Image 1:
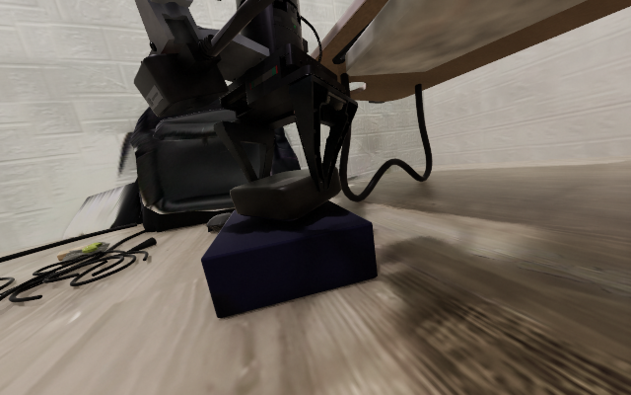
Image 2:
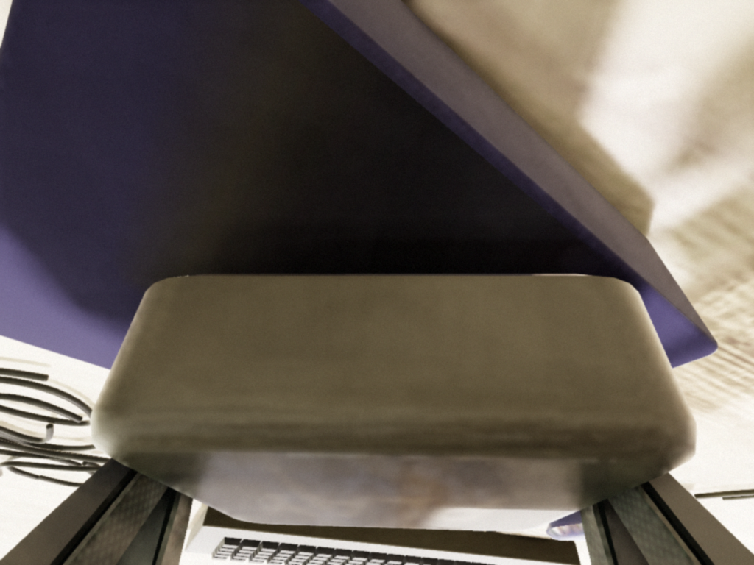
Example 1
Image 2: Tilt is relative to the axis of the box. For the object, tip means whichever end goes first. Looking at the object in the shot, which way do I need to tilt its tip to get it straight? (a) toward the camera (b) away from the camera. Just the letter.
b
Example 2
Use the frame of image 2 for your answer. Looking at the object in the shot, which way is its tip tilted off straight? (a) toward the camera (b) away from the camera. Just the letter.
a
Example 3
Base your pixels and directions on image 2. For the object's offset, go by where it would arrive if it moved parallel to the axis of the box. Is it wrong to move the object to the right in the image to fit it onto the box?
Yes
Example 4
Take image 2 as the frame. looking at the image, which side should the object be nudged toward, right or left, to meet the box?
left
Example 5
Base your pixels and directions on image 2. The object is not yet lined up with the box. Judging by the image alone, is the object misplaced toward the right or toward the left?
Toward the right
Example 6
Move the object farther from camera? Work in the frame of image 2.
Yes
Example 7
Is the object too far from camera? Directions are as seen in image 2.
No
